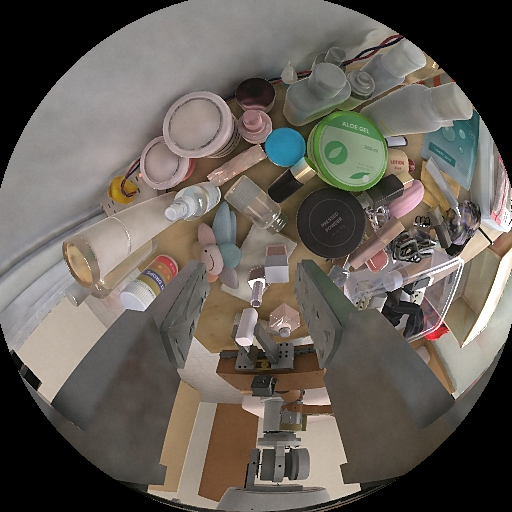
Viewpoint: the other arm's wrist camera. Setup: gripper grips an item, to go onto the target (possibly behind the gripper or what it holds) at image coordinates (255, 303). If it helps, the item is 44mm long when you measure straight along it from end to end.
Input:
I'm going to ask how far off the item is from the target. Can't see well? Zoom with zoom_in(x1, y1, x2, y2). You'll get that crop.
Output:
zoom_in(200, 280, 300, 380)
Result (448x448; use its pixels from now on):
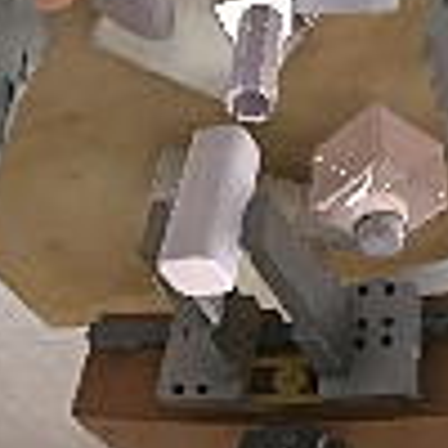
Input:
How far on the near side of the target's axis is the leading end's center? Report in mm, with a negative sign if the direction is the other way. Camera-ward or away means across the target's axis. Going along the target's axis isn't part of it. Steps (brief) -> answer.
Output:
Leading end at (226, 146), target at (250, 104)
Gap along the axis ≈ 14.8 mm
Pushed straight on, it lands at (232, 109)
Its miss has a component of 7.3 px to the far side
Scale that way ≈ 2.56 px/mm
Offset = 7.3 / 2.56 = 2.9 mm
So: -2.9
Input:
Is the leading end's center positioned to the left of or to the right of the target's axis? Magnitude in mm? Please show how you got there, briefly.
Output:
Leading end at (226, 146), target at (250, 104)
Gap along the axis ≈ 14.8 mm
Pushed straight on, it lands at (232, 109)
Its miss has a component of 16.8 px left
Scale that way ≈ 3.55 px/mm
Offset = 16.8 / 3.55 = 4.7 mm
So: left, 4.7 mm
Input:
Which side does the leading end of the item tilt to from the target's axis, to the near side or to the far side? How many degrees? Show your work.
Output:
Leading end at (226, 146)
30 mm back along its center line: (205, 233)
If it were straight, that would be at (213, 232)
The difference has a component of 3.0 px to the far side
At about 2.44 px/mm, that's 3.0 / 2.44 = 1.2 mm
Its back end leans asin(1.2 / 30) = 2° that way, so its leading end points to the near side
So: near side, 2°
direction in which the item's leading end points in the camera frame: [0.15, -0.49, 0.86]
